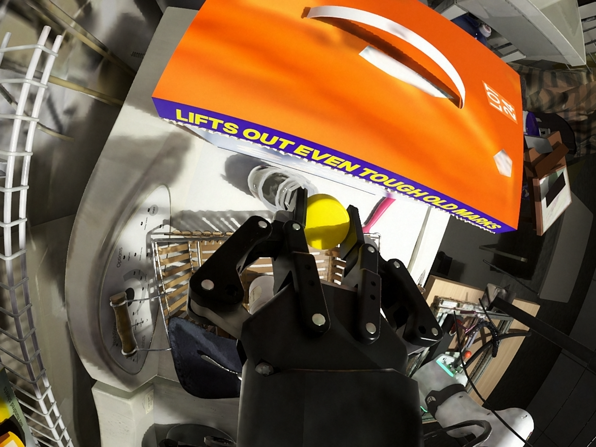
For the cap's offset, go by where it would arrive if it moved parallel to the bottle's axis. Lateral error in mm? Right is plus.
5 mm
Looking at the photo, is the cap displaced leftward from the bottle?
No
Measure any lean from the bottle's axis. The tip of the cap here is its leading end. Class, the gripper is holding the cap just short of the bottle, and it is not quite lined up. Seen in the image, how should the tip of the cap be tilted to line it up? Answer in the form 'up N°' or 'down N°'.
down 7°
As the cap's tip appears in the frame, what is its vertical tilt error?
Tip tilted up
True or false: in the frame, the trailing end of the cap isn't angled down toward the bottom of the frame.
False
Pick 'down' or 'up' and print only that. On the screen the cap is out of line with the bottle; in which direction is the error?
down
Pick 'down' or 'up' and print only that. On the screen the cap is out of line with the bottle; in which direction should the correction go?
up
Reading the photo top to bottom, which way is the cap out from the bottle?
Toward the bottom
